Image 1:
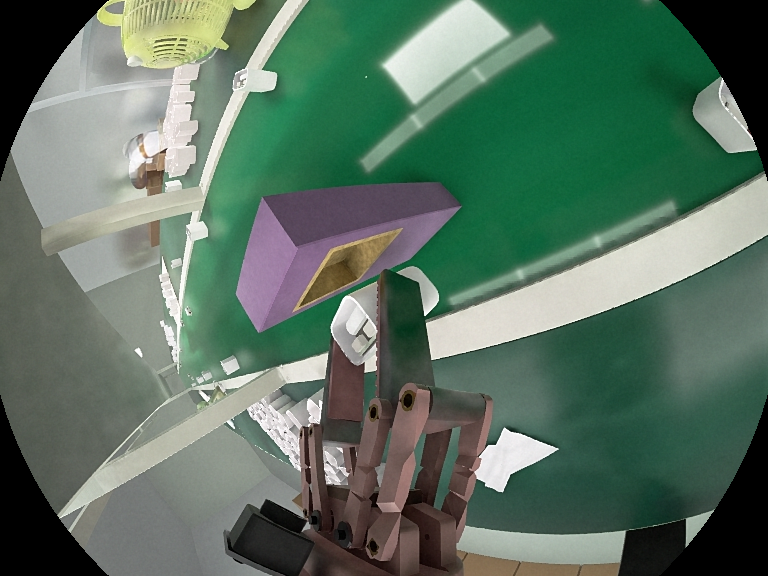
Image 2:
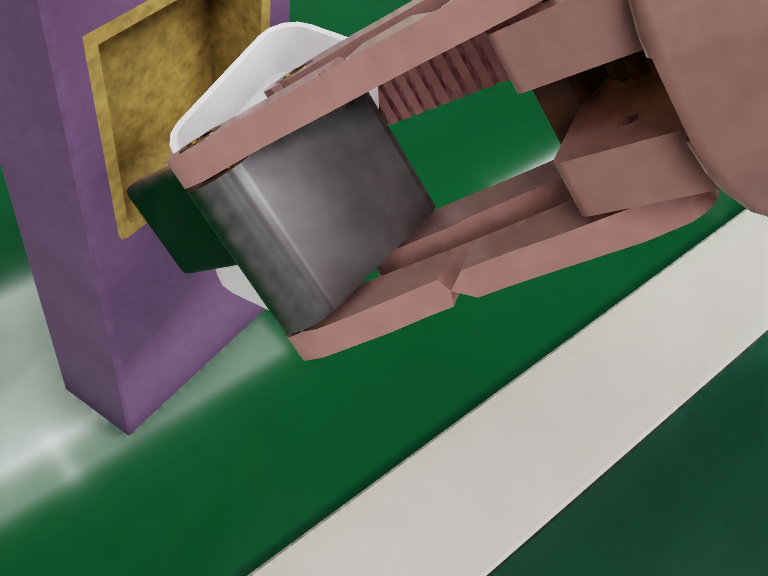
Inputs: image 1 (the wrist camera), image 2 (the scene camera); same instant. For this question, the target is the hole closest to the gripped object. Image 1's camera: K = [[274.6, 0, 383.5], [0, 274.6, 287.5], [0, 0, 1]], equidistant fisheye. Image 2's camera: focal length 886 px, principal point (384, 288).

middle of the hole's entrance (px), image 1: (348, 268)
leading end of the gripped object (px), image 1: (369, 295)
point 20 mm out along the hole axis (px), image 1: (370, 297)
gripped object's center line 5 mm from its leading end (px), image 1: (374, 302)
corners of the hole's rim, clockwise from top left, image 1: (333, 251), (398, 231), (357, 279), (298, 307)
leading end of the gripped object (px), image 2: (239, 154)
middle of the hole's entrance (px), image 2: (192, 92)
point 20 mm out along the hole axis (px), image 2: (261, 131)
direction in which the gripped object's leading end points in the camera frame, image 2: [-0.87, -0.39, 0.31]
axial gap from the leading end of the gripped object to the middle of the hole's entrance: 17.7 mm
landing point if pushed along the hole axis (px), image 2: (180, 119)
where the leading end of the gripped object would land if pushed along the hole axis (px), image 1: (350, 271)
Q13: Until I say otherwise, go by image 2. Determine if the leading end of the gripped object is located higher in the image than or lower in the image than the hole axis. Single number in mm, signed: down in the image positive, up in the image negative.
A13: 6.7
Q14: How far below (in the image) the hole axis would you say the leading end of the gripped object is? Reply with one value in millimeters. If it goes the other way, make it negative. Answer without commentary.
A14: 6.7
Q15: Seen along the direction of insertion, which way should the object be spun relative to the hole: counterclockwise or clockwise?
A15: It should be spun clockwise.
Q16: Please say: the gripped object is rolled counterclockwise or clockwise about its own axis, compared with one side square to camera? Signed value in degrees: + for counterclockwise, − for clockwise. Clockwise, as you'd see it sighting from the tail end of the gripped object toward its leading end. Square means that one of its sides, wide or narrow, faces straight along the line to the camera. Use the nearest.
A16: -34
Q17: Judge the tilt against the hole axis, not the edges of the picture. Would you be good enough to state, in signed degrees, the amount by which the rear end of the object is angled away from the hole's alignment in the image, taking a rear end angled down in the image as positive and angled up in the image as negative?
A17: -7°
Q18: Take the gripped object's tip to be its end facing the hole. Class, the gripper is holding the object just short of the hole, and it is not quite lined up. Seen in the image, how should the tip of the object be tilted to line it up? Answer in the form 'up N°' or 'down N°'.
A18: up 7°
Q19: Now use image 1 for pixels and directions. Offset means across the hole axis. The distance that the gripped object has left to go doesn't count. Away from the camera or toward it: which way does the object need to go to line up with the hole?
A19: toward
